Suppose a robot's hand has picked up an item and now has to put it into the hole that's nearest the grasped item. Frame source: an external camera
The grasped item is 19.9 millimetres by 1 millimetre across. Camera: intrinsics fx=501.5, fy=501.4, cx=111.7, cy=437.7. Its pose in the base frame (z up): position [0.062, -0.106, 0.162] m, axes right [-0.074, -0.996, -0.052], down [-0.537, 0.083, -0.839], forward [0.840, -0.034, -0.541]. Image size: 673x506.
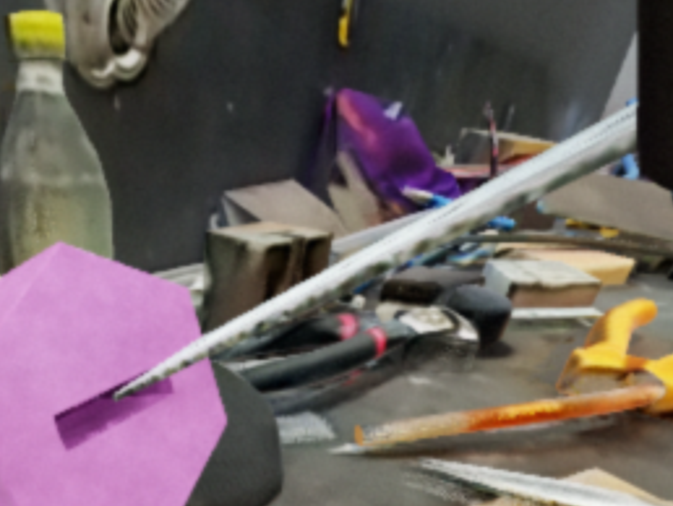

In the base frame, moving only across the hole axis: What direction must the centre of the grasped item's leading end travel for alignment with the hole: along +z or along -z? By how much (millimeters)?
4 mm -z
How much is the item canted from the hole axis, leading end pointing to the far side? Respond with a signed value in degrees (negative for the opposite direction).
3.1
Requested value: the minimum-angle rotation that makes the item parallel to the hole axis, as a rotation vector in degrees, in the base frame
[7, -10, 0]
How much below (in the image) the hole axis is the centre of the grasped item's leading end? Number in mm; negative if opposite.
-5
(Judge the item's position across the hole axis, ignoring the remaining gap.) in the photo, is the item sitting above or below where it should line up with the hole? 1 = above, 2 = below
1
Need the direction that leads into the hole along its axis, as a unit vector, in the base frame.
[0.74, 0.54, -0.39]
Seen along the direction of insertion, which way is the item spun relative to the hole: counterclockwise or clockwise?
It's spun counterclockwise.
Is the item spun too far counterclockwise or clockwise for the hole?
Counterclockwise
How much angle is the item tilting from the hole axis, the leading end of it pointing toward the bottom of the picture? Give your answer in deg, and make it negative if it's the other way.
12.2
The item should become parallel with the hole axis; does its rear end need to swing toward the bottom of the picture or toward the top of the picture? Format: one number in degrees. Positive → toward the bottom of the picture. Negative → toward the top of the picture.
12.2
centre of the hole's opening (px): (118, 403)
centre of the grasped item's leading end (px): (158, 369)
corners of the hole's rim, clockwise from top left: (52, 416), (165, 361), (175, 392), (66, 452)
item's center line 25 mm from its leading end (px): (293, 299)
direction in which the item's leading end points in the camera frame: [-0.50, 0.18, 0.85]
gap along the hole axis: 11 mm
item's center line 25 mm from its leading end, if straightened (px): (309, 348)
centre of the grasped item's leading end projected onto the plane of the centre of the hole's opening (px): (115, 375)
